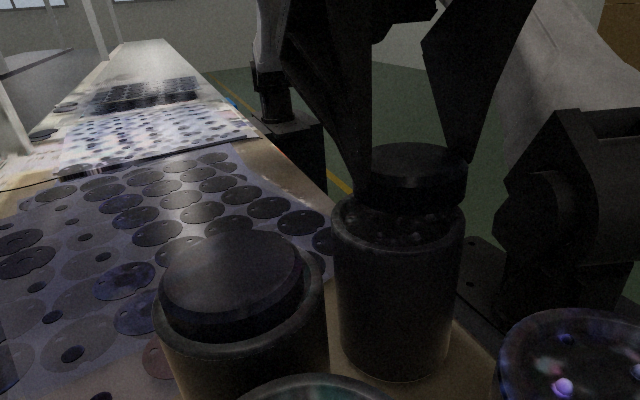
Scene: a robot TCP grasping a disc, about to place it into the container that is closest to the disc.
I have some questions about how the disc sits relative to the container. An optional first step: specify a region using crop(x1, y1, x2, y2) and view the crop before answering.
crop(270, 80, 520, 330)
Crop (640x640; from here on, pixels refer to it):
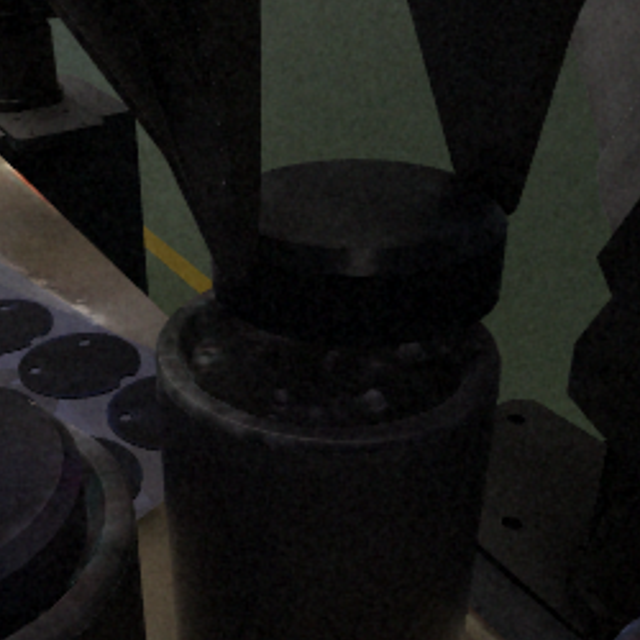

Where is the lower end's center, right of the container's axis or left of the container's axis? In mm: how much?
5.5 mm right

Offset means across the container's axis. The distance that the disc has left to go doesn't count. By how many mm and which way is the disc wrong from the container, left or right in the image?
5.5 mm right

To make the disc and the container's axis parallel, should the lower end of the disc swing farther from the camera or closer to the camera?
farther

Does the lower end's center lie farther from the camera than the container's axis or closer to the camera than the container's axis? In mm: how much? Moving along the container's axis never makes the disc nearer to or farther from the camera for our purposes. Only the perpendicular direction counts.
3.4 mm farther

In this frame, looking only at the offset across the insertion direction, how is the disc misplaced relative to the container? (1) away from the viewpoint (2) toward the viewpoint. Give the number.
1

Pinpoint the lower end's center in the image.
(351, 278)

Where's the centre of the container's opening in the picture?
(322, 339)

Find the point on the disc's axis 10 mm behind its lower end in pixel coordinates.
(352, 234)

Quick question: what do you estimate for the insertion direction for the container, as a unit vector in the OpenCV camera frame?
[0.07, 0.88, 0.47]

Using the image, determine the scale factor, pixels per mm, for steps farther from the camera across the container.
2.4

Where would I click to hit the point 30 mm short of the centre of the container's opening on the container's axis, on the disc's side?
(326, 210)

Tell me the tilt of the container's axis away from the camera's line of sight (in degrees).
59.5

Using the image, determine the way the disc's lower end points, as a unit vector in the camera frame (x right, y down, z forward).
[0.07, 0.89, 0.45]

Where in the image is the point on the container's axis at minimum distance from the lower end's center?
(323, 285)

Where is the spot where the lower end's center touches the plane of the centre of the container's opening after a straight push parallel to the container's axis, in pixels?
(348, 332)

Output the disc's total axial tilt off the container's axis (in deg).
1.8
